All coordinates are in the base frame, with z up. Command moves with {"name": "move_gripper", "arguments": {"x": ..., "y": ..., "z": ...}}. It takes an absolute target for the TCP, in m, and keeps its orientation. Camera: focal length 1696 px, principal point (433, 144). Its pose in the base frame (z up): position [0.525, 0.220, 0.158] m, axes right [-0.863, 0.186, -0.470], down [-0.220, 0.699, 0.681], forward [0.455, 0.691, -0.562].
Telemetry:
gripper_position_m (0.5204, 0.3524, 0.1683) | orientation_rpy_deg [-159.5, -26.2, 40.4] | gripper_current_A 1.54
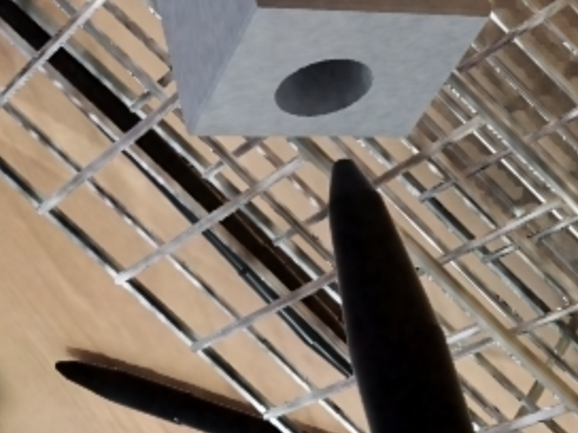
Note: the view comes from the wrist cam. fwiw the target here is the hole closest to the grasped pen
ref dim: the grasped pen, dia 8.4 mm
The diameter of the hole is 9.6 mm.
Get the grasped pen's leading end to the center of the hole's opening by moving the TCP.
{"name": "move_gripper", "arguments": {"x": 0.5268, "y": 0.3518, "z": 0.1607}}
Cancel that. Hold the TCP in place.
{"name": "move_gripper", "arguments": {"x": 0.5204, "y": 0.3524, "z": 0.1683}}
